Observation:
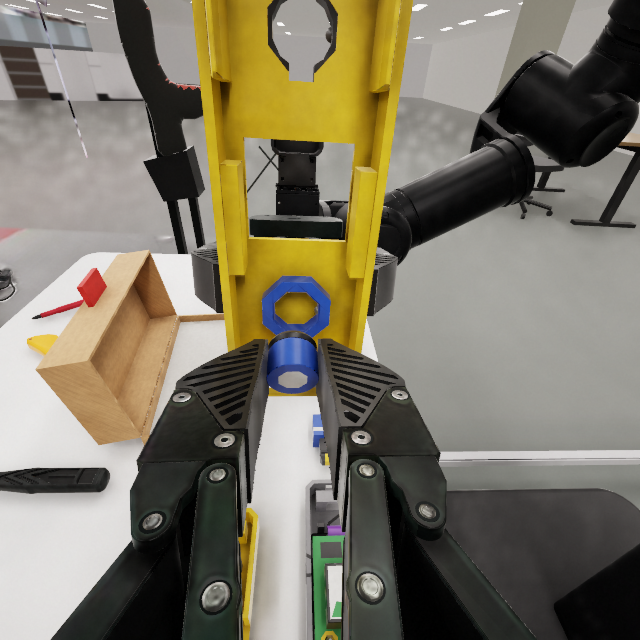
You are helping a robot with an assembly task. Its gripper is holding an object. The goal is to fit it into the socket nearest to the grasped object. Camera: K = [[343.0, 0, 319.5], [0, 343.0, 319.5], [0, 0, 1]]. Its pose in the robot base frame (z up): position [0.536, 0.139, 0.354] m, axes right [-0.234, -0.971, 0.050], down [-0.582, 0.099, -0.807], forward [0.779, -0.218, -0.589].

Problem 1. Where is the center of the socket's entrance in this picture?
(296, 313)

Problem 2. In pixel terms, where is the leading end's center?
(292, 344)

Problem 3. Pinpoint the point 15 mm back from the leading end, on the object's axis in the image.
(292, 371)

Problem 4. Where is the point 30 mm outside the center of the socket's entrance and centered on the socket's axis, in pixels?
(296, 345)

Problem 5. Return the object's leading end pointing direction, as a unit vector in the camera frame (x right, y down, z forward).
[-0.06, -0.72, 0.69]

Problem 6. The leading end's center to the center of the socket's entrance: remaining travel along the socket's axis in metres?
0.0295 m

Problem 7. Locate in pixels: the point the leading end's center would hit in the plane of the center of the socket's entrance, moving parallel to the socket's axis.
(292, 312)

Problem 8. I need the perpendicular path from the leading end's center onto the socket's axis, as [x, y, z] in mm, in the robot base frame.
[-0.4, -2.0, -0.6]

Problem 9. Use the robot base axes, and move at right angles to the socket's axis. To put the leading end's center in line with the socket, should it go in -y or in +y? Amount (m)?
-y, 0.0020 m

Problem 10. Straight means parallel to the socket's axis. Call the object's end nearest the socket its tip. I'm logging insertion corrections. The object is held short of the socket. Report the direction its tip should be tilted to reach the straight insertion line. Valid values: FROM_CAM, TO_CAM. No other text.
FROM_CAM

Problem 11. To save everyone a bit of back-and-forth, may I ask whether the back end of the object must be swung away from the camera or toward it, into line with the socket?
Toward

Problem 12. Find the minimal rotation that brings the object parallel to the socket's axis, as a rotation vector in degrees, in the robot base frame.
[2, 14, 0]
